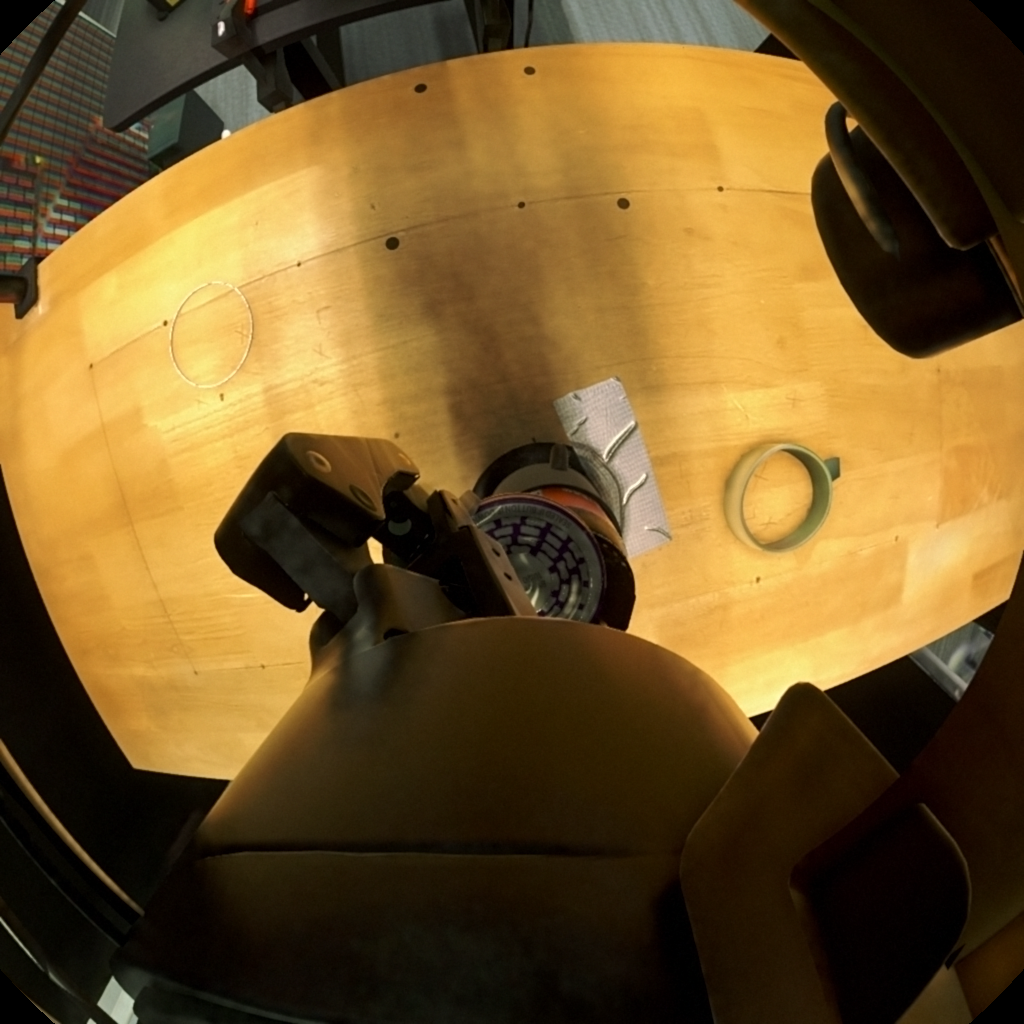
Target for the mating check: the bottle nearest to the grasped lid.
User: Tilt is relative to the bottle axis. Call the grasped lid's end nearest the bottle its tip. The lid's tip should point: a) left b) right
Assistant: b
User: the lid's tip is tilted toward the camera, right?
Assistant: no
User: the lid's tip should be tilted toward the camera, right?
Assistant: yes
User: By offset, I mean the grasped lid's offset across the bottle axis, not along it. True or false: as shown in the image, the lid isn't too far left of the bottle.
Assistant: False
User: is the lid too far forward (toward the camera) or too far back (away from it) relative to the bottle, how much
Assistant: too far forward, 22 mm
